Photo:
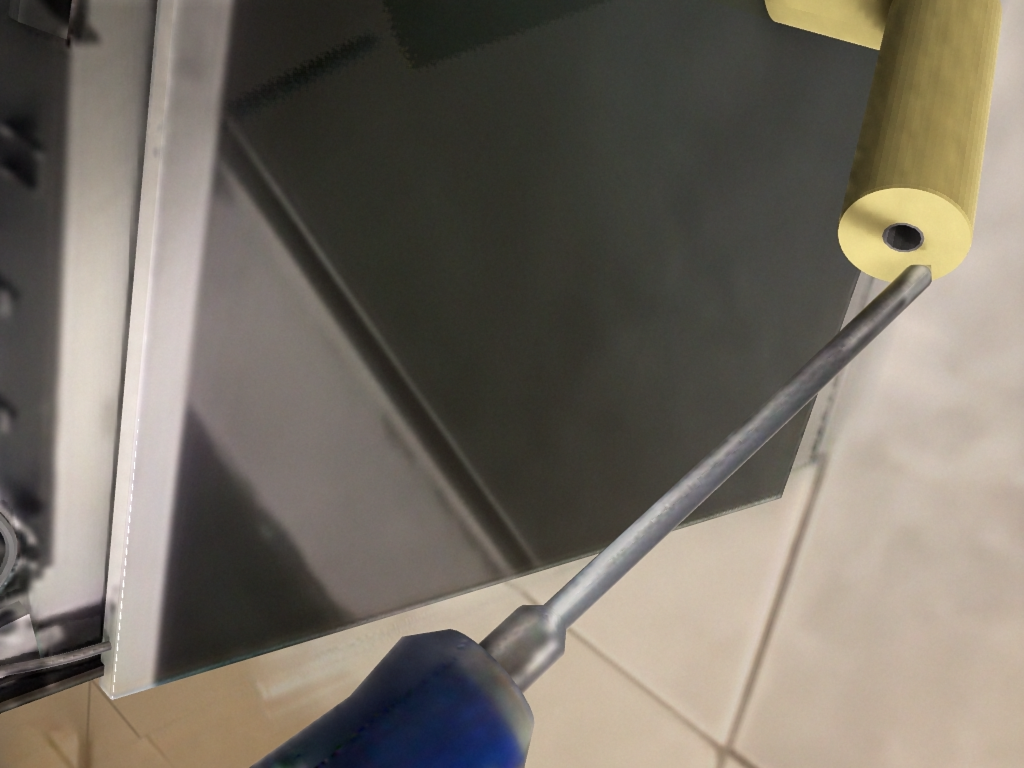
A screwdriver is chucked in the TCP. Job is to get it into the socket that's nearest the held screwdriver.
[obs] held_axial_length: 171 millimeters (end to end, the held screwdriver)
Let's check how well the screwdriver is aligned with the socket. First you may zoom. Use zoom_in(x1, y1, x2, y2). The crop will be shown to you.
zoom_in(770, 180, 990, 400)
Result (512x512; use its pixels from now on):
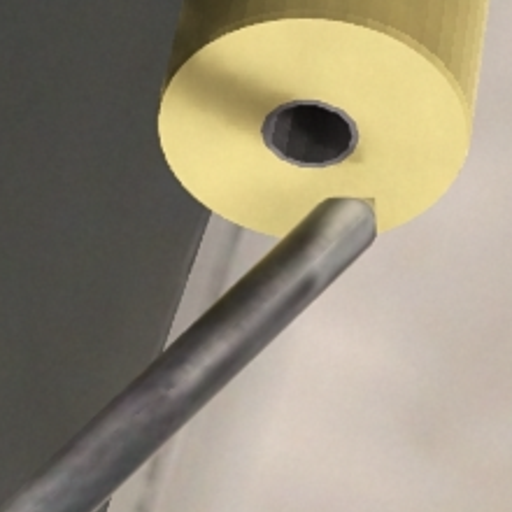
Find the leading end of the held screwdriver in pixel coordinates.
(374, 196)
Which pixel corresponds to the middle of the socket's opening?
(309, 134)
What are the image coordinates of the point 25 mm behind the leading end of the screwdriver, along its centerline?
(130, 434)
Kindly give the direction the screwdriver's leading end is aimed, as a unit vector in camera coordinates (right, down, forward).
[0.69, -0.57, 0.44]
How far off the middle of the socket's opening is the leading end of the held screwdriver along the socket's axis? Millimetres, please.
2.3 mm
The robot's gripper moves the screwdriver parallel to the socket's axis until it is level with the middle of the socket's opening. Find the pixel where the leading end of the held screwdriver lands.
(378, 170)
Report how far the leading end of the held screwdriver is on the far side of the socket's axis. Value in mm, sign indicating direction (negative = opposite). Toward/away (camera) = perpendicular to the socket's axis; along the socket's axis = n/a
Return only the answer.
+2.2
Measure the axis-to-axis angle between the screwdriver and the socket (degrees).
25.3°
